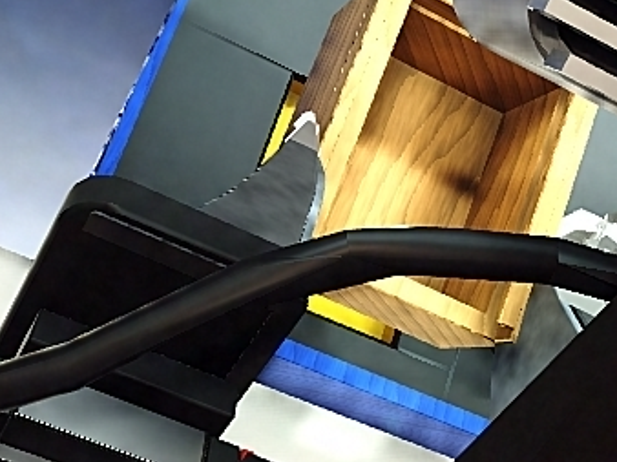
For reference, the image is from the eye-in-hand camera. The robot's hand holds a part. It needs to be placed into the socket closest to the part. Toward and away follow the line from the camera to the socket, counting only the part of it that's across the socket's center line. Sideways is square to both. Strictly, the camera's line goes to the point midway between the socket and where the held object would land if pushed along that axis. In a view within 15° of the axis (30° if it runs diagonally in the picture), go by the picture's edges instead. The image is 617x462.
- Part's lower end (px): [386, 180]
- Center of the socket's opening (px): [344, 208]
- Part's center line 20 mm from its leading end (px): [426, 163]
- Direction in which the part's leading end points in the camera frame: [-0.36, 0.16, 0.92]
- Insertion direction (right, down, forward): [-0.39, 0.24, 0.89]
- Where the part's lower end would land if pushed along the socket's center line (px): [291, 236]

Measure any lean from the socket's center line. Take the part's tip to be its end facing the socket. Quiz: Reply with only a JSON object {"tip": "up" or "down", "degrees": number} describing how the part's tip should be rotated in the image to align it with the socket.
{"tip": "down", "degrees": 3}

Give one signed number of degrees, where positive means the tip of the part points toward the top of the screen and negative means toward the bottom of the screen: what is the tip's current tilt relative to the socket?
3

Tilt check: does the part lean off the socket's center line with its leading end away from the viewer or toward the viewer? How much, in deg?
4 degrees away

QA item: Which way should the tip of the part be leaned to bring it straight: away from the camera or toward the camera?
The tip should be leaned 4° toward the camera.

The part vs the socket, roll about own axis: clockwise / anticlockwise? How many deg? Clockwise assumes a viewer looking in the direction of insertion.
1 degree clockwise

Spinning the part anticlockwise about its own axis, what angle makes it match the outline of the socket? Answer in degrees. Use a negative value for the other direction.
+1

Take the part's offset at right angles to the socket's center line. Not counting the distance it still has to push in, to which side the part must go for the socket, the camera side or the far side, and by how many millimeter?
To the far side, 16.4 mm.

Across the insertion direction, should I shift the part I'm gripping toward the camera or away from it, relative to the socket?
I should shift it away from the camera.
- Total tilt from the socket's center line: 5 degrees
